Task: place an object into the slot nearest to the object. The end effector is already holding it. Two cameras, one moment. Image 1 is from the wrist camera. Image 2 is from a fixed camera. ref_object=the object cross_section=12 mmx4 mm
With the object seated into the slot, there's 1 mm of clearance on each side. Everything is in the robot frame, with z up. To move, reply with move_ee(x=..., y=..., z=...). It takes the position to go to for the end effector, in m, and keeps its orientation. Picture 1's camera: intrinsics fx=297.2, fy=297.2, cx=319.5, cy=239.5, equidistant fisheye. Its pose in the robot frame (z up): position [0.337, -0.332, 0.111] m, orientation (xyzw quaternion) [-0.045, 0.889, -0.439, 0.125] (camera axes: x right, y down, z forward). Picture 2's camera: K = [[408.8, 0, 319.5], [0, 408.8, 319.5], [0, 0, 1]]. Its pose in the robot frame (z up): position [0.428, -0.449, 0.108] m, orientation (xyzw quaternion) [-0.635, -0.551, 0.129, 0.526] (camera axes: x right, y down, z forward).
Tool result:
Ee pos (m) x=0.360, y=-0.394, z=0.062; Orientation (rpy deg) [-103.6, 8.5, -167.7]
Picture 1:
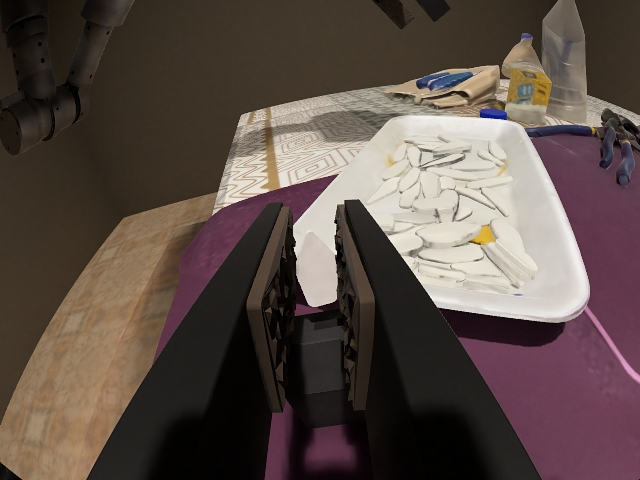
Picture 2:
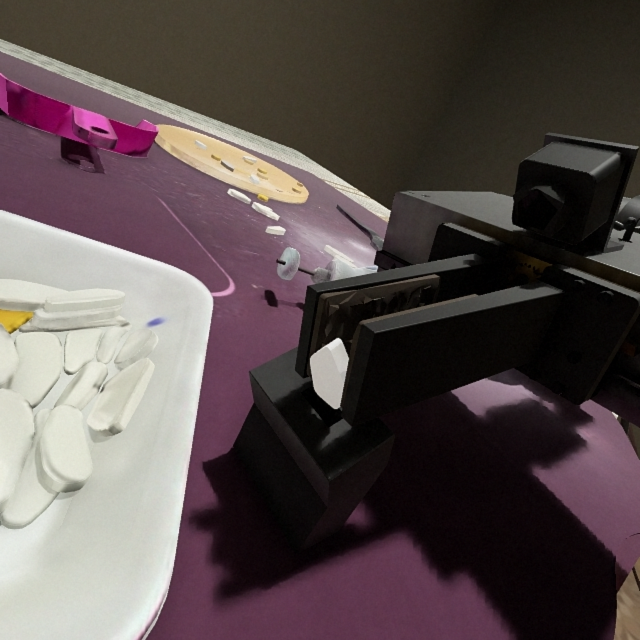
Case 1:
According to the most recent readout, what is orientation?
[-103.6, 8.5, -167.7]

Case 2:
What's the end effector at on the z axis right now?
0.062 m

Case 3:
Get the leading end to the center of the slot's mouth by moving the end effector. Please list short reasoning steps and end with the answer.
Now at x=0.360, y=-0.394, z=0.062
Move by x=-0.004, y=0.002, z=-0.006
x: 0.360 - 0.004 = 0.356
y: -0.394 + 0.002 = -0.392
z: 0.062 - 0.006 = 0.056
Answer: move_ee(x=0.356, y=-0.392, z=0.056)

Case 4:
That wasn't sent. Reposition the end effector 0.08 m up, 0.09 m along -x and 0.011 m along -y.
move_ee(x=0.270, y=-0.405, z=0.142)
